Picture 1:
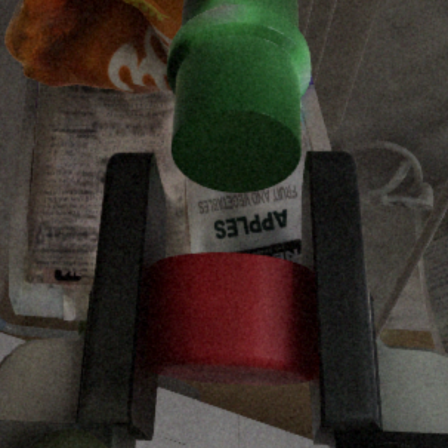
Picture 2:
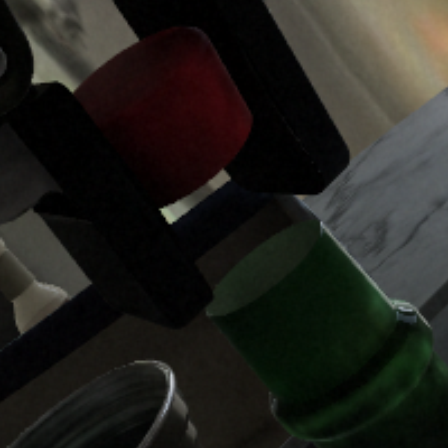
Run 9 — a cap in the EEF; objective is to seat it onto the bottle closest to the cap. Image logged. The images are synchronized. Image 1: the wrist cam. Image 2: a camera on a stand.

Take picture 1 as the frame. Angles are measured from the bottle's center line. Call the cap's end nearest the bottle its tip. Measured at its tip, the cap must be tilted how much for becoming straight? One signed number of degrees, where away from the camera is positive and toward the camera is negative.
+17°
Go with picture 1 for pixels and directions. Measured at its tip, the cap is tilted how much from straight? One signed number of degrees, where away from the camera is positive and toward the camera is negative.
-17°
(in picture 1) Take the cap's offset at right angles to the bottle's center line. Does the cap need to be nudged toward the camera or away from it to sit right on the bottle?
Toward it
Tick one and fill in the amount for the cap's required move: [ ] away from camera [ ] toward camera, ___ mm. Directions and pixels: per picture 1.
Toward camera, 2.3 mm
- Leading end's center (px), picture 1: [230, 274]
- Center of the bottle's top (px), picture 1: [235, 154]
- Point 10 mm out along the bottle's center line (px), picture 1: [233, 204]
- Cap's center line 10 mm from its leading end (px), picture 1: [228, 345]
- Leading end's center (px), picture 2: [175, 158]
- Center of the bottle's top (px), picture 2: [261, 267]
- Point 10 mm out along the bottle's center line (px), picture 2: [218, 216]
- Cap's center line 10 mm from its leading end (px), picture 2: [139, 102]
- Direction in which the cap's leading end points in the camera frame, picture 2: [0.57, 0.70, 0.43]
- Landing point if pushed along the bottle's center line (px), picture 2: [268, 267]
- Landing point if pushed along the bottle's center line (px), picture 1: [234, 163]
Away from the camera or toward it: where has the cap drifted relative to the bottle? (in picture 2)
Toward it
